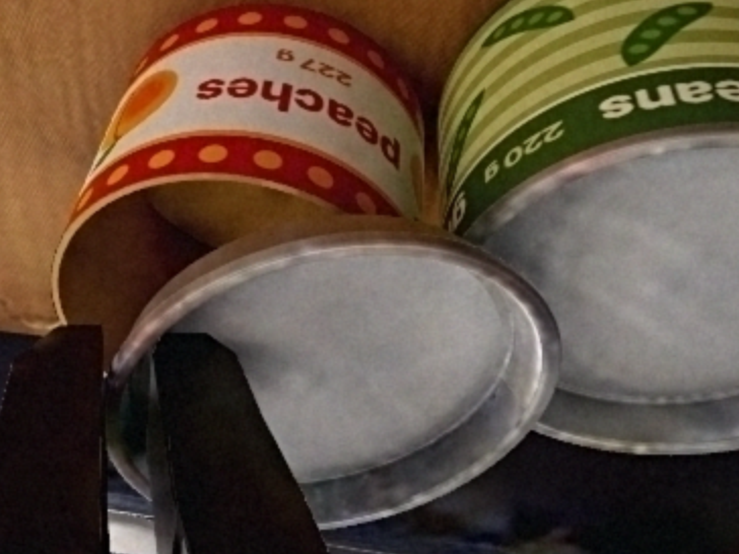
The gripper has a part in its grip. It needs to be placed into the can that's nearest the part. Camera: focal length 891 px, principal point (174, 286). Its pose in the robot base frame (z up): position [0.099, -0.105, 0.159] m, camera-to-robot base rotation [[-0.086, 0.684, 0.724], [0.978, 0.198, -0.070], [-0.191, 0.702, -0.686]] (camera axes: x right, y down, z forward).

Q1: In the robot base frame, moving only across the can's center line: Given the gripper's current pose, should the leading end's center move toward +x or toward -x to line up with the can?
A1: +x

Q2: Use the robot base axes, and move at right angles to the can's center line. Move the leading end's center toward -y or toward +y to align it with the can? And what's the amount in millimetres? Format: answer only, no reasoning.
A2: 14.2 mm -y

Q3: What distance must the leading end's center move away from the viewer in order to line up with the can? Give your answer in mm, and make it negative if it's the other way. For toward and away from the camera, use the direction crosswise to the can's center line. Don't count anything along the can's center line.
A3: 10.8

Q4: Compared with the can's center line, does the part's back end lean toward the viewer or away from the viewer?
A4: toward

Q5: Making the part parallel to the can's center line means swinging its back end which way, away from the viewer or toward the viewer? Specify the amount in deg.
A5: 2 deg away

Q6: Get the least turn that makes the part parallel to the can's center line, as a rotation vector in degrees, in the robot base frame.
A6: [16, 3, 0]

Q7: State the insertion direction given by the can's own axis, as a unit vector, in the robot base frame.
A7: [0.00, 0.00, -1.00]

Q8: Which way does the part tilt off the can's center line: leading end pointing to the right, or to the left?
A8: left

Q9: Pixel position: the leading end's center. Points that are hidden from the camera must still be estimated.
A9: (317, 364)

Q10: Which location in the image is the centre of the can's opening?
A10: (231, 319)

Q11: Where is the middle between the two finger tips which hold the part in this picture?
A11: (125, 383)

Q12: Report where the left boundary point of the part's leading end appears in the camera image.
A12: (118, 374)

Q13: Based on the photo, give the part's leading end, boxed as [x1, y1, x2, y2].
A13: [119, 212, 516, 476]

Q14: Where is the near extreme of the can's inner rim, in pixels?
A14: (245, 179)

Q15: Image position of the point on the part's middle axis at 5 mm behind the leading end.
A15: (324, 390)

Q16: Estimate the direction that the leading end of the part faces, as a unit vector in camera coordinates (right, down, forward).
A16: [-0.09, -0.70, 0.71]

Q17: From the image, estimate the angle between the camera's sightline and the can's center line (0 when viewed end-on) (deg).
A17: 48

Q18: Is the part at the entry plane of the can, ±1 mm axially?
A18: no

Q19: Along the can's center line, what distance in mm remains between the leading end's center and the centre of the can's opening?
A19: 16.0 mm

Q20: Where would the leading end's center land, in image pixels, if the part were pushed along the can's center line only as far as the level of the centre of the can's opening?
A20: (325, 290)

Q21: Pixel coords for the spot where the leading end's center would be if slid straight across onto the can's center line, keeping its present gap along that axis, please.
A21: (216, 391)
